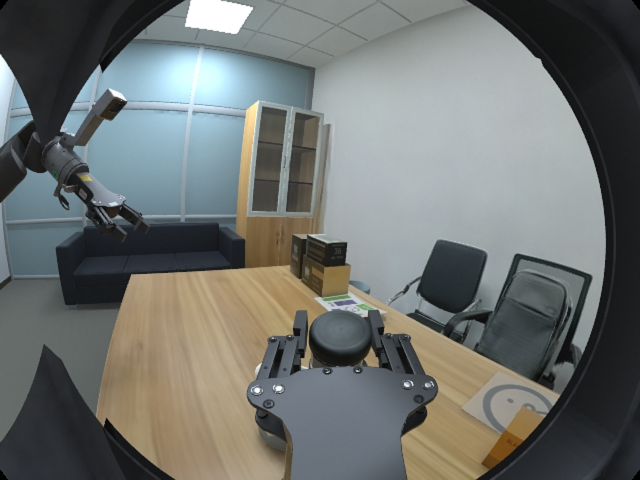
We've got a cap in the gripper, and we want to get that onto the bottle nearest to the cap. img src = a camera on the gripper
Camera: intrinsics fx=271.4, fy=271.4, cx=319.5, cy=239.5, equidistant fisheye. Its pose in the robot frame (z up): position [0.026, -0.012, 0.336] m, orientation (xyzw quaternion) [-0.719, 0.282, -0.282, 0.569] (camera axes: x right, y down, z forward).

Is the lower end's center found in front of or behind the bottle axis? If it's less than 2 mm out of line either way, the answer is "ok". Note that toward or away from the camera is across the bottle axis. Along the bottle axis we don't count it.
ok

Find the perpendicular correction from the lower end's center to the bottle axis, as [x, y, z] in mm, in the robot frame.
[-0.6, -0.1, 0.0]

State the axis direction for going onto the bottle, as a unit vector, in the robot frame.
[0.00, 0.00, -1.00]

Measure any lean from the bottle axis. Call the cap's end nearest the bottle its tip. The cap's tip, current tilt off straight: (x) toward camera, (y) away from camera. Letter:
y

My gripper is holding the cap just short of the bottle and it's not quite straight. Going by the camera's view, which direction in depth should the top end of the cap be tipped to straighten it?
Away from the camera

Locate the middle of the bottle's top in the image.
(338, 352)

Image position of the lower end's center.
(339, 342)

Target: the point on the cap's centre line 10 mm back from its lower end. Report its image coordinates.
(341, 332)

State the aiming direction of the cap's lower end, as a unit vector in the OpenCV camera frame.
[-0.03, 0.88, 0.47]

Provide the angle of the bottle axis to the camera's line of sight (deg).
56°

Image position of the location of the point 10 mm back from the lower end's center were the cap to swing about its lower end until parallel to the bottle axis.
(341, 329)

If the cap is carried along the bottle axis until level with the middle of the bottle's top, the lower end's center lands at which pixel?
(338, 351)
